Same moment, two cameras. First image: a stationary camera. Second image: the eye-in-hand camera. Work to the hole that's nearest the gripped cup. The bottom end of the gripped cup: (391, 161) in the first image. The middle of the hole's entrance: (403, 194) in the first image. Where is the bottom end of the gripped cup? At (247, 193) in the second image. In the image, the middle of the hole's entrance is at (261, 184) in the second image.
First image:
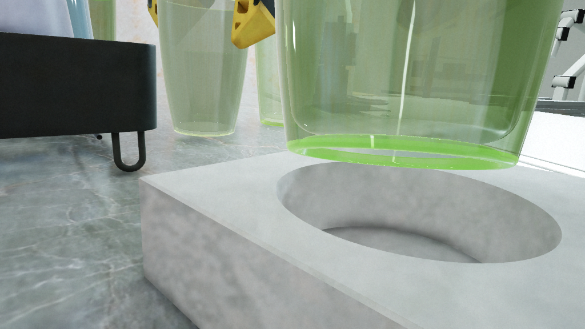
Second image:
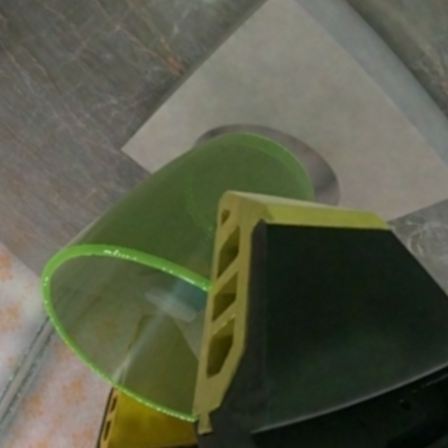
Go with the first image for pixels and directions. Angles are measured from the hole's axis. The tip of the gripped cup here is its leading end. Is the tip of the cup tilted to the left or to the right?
The tip is tilted to the right.
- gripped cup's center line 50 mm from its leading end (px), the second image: (207, 267)
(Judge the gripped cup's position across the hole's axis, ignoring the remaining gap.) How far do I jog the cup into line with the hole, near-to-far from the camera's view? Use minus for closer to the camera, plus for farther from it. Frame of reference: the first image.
-1.4 mm
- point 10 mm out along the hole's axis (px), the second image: (255, 200)
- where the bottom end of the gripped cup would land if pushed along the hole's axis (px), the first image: (387, 190)
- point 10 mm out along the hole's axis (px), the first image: (408, 161)
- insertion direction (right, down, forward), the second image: [0.36, -0.69, 0.63]
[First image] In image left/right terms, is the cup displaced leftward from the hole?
Yes
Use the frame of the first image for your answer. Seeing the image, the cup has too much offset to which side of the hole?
The left
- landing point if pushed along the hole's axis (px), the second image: (253, 179)
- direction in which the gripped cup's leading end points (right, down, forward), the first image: [-0.09, 1.00, -0.04]
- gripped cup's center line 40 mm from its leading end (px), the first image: (402, 25)
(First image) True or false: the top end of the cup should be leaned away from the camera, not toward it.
False
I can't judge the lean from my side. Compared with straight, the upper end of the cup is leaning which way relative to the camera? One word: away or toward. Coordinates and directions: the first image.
away
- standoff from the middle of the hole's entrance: 9.1 mm
